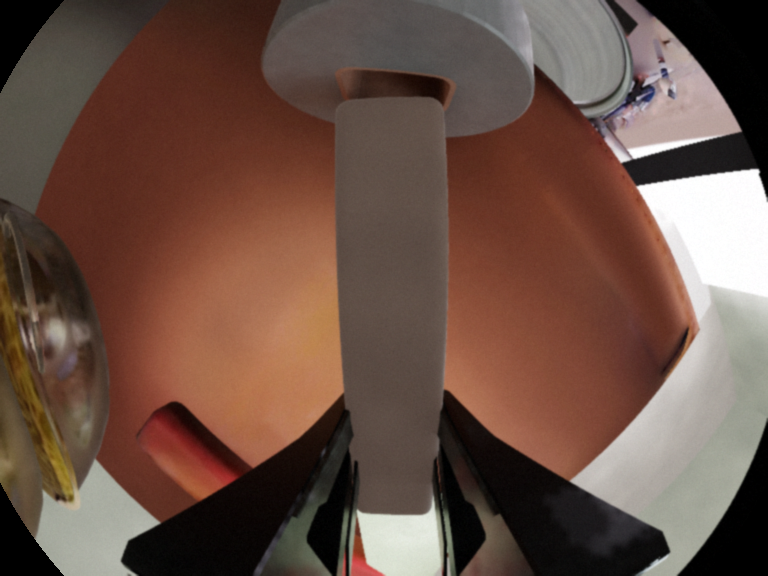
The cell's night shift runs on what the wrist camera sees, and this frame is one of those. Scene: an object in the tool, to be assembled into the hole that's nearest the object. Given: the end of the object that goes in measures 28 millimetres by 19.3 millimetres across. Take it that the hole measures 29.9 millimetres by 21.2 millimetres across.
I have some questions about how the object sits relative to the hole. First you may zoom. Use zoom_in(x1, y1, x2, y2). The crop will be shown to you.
zoom_in(160, 0, 630, 470)
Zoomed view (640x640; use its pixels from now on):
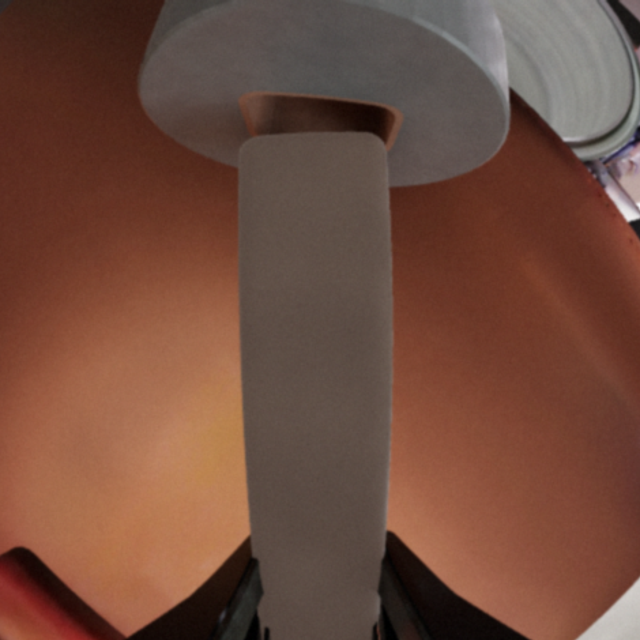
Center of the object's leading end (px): (312,146)
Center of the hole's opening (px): (320,123)
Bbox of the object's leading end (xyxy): [240, 127, 381, 165]
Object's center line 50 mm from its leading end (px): (318,389)
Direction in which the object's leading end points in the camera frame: [-0.02, -0.99, -0.16]
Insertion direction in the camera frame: [0.12, -0.98, -0.15]
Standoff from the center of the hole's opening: 6.8 mm
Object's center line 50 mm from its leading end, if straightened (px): (281,387)
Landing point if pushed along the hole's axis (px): (316,119)
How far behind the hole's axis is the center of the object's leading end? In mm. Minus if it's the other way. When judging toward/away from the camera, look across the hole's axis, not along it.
-1.9
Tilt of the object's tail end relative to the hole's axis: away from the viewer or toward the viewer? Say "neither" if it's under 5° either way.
neither
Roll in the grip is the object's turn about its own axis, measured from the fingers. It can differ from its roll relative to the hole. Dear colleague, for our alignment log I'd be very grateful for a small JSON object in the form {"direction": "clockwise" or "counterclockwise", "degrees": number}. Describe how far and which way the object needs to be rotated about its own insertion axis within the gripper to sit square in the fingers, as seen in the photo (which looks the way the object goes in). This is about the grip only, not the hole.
{"direction": "clockwise", "degrees": 3}
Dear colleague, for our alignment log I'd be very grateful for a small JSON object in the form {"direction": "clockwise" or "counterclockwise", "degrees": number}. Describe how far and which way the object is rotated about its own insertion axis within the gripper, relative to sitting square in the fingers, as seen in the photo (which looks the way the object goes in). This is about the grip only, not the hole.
{"direction": "counterclockwise", "degrees": 3}
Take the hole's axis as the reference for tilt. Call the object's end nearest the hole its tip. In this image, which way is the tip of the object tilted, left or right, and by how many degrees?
Left, 8 degrees
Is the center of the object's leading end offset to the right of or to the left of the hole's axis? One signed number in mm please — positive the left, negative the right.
+0.8
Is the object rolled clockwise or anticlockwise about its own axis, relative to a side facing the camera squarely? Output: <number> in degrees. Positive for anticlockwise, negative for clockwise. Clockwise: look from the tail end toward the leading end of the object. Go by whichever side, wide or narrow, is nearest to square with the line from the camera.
+2
